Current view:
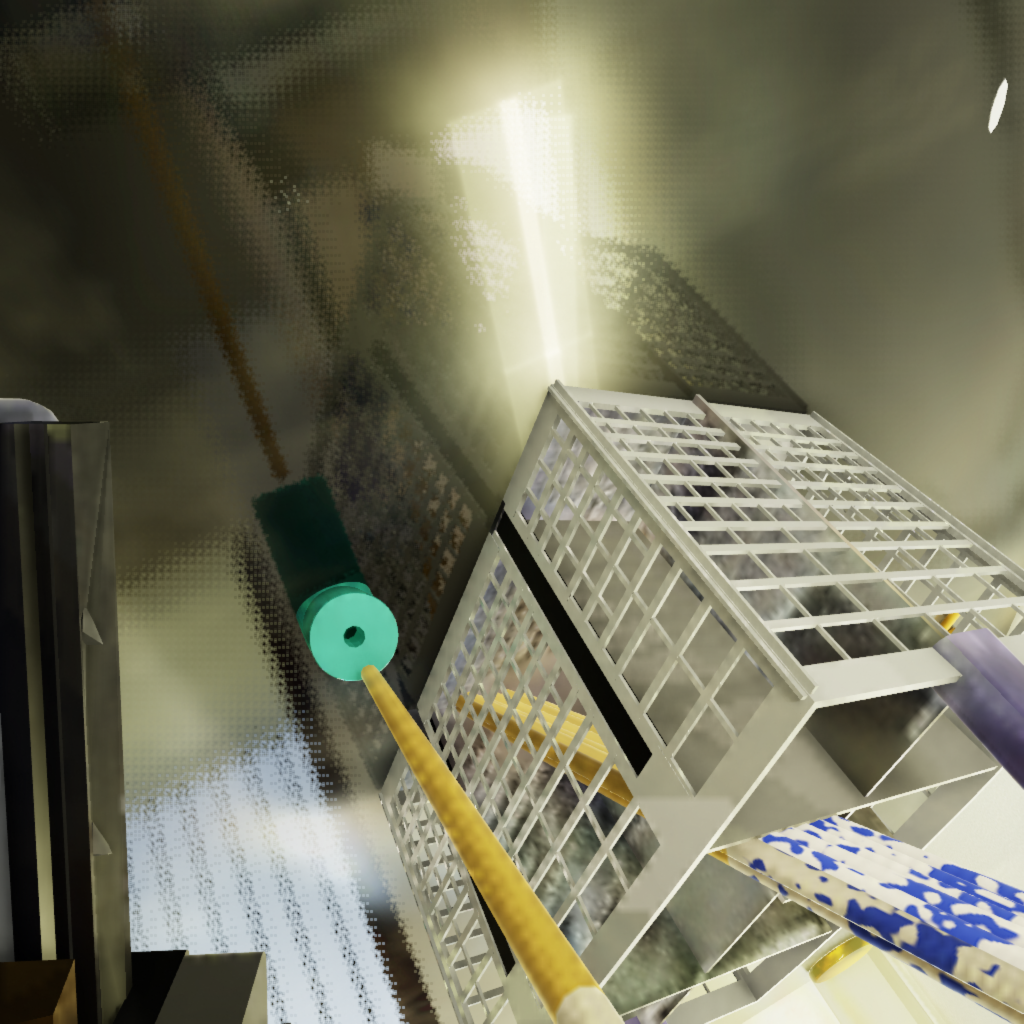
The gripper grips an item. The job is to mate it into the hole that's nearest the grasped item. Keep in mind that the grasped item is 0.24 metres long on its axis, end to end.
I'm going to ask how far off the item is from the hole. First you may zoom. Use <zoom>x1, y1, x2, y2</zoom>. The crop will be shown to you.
<zoom>290, 590, 450, 750</zoom>
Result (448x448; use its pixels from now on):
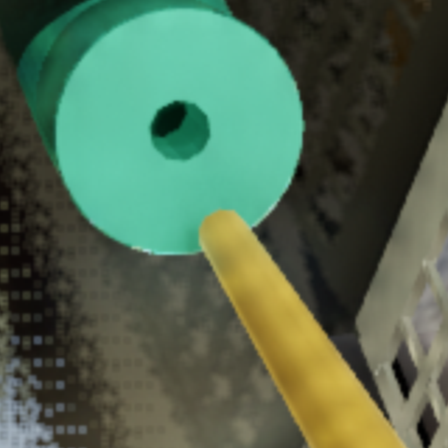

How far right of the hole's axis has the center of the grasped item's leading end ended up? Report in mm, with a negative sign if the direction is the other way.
3.6

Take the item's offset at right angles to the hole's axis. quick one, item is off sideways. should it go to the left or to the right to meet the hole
to the left

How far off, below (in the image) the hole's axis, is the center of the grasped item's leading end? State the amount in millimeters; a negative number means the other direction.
9.4

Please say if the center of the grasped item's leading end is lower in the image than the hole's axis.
yes

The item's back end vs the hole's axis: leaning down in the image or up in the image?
down

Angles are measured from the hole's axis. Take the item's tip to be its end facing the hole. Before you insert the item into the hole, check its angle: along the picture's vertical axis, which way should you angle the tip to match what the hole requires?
Down

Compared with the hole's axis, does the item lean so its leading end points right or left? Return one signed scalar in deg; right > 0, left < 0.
-4

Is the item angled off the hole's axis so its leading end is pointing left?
yes

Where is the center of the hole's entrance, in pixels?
(180, 130)

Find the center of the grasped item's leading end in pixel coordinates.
(220, 229)

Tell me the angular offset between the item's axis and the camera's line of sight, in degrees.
20°

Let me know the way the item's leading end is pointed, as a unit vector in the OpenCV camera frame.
[-0.33, -0.12, 0.94]

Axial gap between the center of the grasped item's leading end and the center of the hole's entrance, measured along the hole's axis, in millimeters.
Hard to tell from nearly end-on: roughly 0 to 15 mm. A side view would settle it.

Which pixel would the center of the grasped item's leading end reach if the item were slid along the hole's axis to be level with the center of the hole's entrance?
(216, 224)

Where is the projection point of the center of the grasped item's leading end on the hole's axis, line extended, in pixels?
(184, 134)
